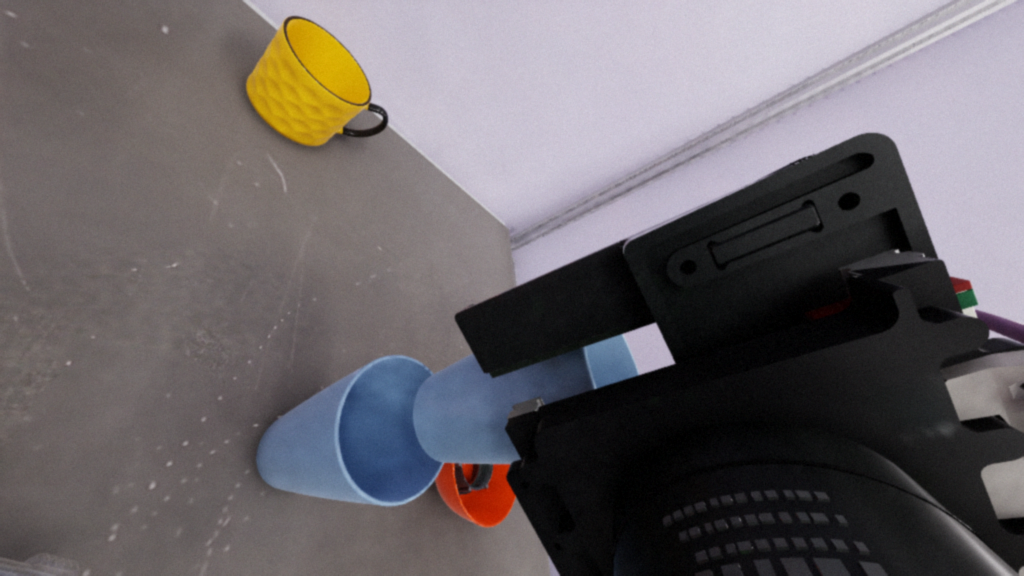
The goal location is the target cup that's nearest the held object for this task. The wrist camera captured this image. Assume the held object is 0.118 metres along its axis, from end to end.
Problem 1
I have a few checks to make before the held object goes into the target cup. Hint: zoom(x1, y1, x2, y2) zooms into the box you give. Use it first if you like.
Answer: zoom(250, 76, 750, 576)
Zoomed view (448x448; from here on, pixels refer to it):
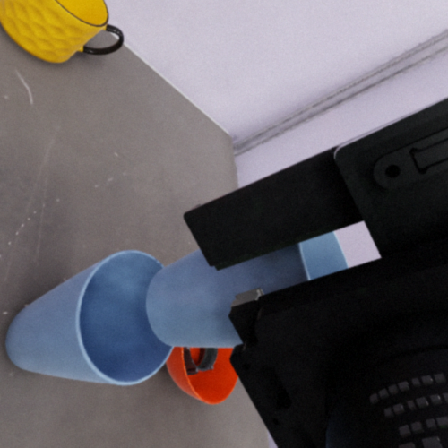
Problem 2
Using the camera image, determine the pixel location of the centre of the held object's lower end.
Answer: (175, 304)
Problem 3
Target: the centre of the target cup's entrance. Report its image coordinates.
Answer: (137, 310)
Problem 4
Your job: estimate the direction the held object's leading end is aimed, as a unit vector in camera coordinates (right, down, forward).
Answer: [-0.81, 0.36, 0.47]
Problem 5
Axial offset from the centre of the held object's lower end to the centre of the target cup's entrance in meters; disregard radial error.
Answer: 0.0153 m
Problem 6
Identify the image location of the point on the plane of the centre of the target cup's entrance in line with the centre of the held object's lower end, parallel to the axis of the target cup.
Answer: (161, 307)
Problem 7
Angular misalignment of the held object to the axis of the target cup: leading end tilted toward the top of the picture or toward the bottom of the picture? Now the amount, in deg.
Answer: 1 degree down
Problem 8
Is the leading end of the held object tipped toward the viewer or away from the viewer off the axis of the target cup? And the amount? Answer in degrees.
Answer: 1 degree away
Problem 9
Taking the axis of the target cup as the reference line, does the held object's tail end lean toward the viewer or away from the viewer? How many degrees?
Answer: 1 degree toward
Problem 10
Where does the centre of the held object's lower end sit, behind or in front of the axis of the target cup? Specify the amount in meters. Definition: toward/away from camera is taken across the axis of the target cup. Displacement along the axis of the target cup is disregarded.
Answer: 0.0221 m behind
